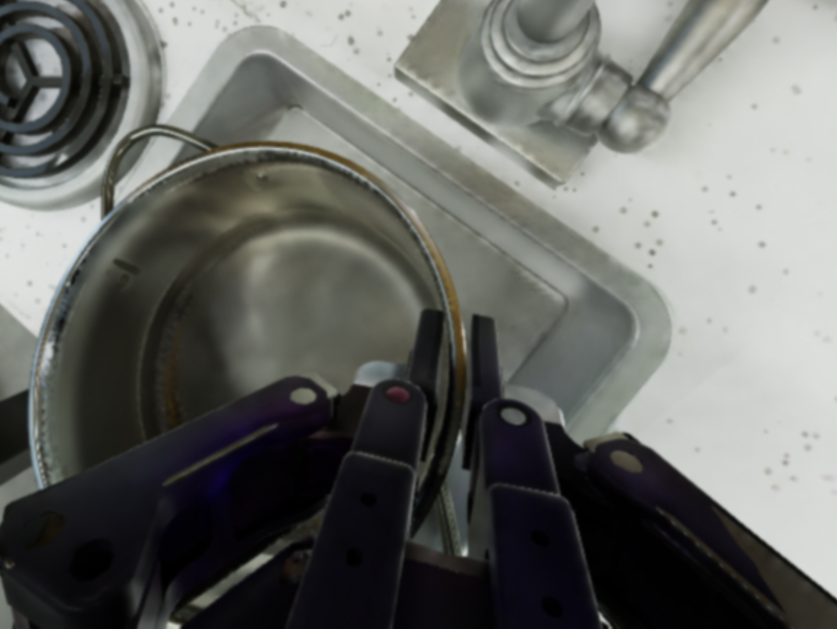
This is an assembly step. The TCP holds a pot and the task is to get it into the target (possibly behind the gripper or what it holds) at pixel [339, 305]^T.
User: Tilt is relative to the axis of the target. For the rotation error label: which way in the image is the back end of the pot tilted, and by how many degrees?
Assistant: Left, 5.9°
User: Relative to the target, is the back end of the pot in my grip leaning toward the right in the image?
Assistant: No
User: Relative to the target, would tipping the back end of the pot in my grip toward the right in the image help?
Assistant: Yes
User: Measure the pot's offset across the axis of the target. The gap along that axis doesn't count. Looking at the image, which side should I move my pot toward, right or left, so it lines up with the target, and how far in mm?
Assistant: Right, 7 mm
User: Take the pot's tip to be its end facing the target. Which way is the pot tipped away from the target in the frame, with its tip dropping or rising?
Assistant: dropping
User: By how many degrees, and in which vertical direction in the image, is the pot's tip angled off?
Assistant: 20.1° down
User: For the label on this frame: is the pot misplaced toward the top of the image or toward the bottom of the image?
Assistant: Bottom
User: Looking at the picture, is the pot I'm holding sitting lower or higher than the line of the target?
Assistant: lower
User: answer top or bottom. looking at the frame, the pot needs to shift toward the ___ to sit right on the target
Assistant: top
